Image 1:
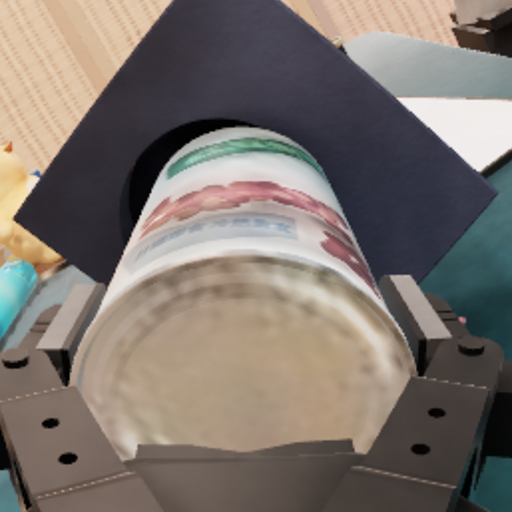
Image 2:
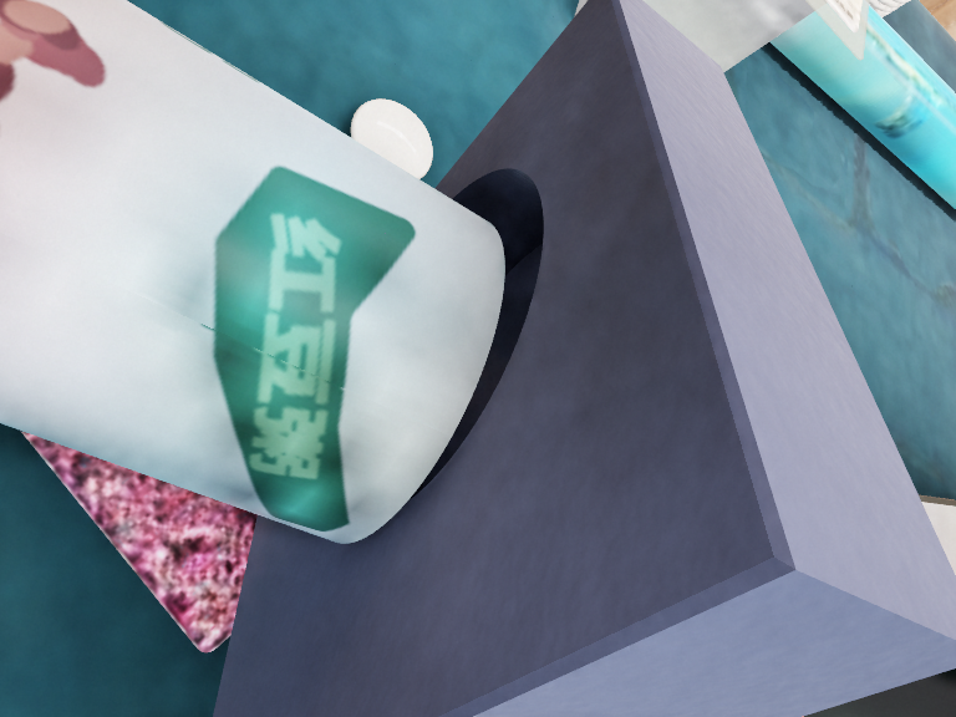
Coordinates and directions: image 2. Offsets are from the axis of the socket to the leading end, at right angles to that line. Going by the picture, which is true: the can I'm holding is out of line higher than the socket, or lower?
lower
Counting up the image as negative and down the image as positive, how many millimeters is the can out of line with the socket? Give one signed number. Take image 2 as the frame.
+8.2 mm
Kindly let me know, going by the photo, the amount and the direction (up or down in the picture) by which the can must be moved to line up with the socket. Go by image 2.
Up, 8.2 mm
